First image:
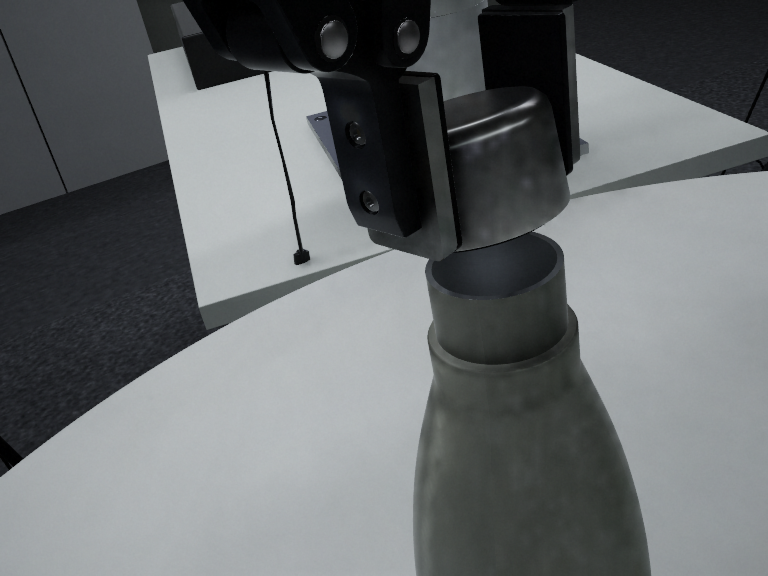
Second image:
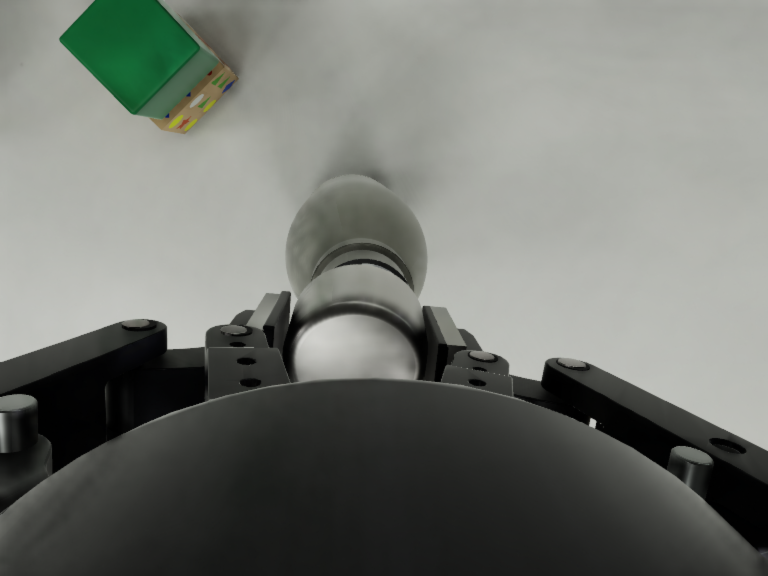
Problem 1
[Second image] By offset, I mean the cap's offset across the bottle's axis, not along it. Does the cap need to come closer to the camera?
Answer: Yes.

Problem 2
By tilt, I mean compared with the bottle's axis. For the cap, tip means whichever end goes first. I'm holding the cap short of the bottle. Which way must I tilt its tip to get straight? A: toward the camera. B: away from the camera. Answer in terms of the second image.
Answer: B

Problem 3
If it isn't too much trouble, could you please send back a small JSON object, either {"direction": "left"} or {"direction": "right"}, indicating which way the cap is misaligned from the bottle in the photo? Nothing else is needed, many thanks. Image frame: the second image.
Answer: {"direction": "left"}

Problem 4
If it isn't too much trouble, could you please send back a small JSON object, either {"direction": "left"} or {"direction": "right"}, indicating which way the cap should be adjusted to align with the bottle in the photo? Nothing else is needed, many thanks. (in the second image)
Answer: {"direction": "right"}

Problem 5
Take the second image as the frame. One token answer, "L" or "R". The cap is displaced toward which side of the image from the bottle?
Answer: L

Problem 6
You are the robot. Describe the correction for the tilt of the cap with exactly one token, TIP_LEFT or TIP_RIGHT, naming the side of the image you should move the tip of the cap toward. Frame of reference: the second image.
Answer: TIP_LEFT

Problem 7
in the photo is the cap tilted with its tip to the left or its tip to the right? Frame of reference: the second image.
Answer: right

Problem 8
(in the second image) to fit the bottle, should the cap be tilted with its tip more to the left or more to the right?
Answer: left
